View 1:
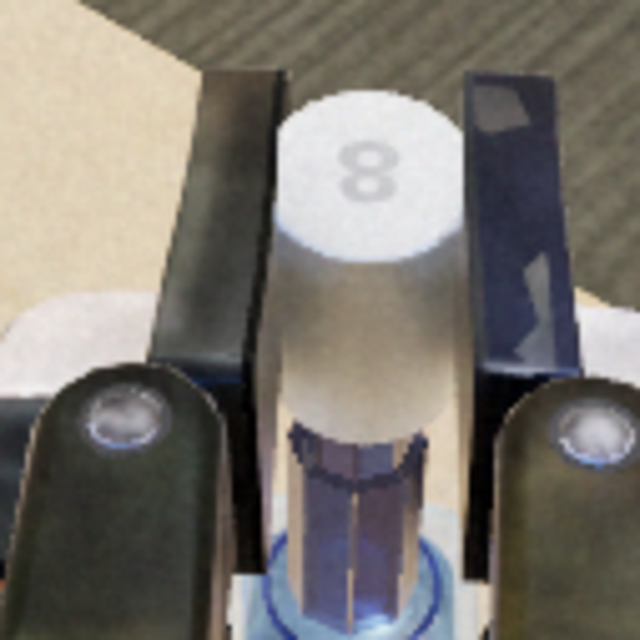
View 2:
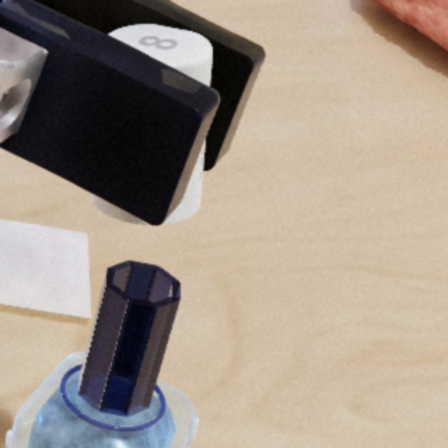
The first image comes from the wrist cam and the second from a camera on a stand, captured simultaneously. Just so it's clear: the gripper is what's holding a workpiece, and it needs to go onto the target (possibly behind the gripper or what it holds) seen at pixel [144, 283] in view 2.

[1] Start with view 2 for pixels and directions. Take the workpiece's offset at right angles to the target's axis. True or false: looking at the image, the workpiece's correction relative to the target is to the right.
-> True

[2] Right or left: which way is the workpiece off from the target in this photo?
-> It's off to the left.

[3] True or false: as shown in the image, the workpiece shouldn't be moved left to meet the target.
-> True

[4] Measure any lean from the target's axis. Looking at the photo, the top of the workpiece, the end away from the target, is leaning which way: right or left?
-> left

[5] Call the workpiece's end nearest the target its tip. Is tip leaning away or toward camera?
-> toward

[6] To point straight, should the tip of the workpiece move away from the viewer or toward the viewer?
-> away
